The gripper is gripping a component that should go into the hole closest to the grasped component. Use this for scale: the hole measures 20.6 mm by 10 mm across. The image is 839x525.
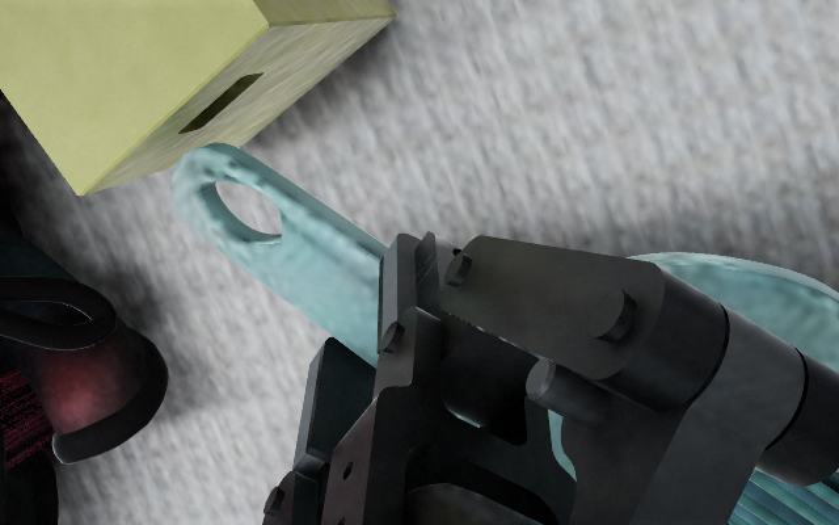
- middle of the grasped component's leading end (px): (183, 163)
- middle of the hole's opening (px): (220, 103)
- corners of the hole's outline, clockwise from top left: (175, 135), (242, 75), (266, 71), (201, 128)
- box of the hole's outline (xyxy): [175, 71, 266, 135]
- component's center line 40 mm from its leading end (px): (337, 273)
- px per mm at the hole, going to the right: 4.9
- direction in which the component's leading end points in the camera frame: [-0.81, -0.58, 0.02]
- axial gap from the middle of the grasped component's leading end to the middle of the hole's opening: 4.8 mm
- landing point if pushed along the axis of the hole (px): (169, 144)
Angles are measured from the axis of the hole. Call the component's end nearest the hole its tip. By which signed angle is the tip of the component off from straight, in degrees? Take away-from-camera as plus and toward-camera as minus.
+6°
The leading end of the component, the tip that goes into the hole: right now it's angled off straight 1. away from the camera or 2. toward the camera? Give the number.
1
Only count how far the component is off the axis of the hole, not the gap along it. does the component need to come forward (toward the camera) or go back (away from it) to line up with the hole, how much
forward, 4.9 mm
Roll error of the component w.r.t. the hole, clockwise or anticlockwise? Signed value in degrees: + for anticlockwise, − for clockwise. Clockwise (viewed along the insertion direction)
-2
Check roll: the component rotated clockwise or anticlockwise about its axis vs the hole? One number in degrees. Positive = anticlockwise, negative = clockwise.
-2
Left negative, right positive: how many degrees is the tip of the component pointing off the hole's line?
-19°
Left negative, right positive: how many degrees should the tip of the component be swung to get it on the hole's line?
19°
